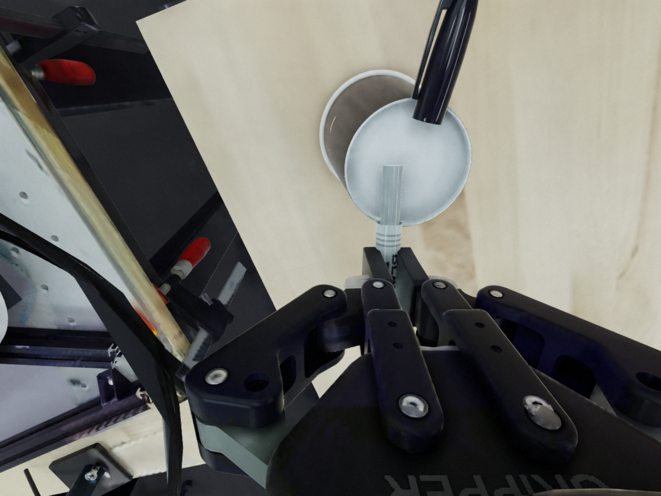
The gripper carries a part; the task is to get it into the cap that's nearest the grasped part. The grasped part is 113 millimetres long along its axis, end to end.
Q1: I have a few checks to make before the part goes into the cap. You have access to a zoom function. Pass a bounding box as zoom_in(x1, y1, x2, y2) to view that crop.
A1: zoom_in(300, 80, 470, 250)
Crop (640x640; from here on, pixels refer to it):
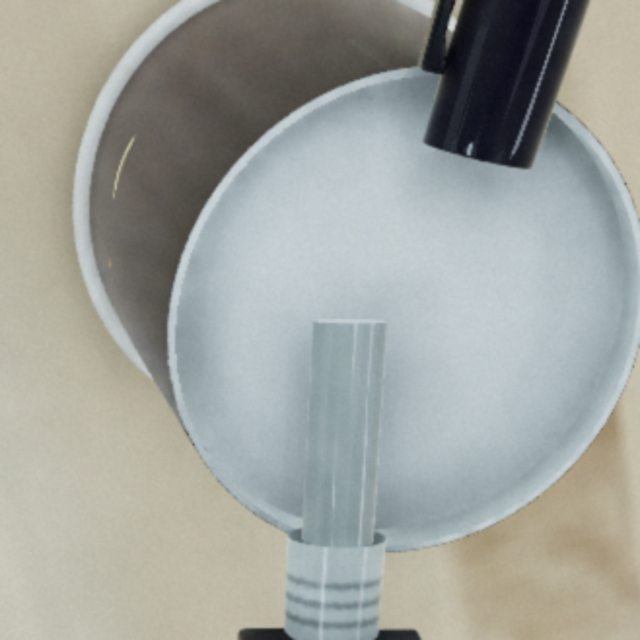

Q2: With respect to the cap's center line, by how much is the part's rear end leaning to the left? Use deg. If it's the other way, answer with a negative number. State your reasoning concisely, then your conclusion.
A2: Leading end at (349, 321)
30 mm back along its center line: (335, 563)
If it were straight, that would be at (283, 545)
The difference has a component of 54.8 px to the right
At about 7.8 px/mm, that's 54.8 / 7.8 = 7.0 mm
Its rear end leans asin(7.0 / 30) = 13° that way, so its leading end points to the left
So: -13

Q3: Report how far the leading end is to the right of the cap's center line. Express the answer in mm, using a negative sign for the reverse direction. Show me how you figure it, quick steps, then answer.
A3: Leading end at (349, 321), cap at (476, 156)
Gap along the axis ≈ 20.8 mm
Pushed straight in, it lands at (402, 140)
Its miss has a component of 75.1 px to the left
Scale that way ≈ 8.92 px/mm
Offset = 75.1 / 8.92 = 8.4 mm
So: -8.4

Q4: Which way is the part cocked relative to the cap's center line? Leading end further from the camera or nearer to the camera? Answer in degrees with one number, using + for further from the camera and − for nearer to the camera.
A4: 7

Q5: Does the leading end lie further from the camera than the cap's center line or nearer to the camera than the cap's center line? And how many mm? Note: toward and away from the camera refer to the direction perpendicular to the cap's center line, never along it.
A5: Hard to tell from this view: probably between 7.0 mm nearer and 9.0 mm further. A closer look or another angle would help.
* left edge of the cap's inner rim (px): (431, 145)
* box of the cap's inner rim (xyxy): [431, 145, 520, 168]
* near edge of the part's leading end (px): (346, 323)
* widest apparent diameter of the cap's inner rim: 92 px
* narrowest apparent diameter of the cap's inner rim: 5 px
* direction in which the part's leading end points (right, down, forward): [0.00, -0.95, -0.30]
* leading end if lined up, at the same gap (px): (419, 335)
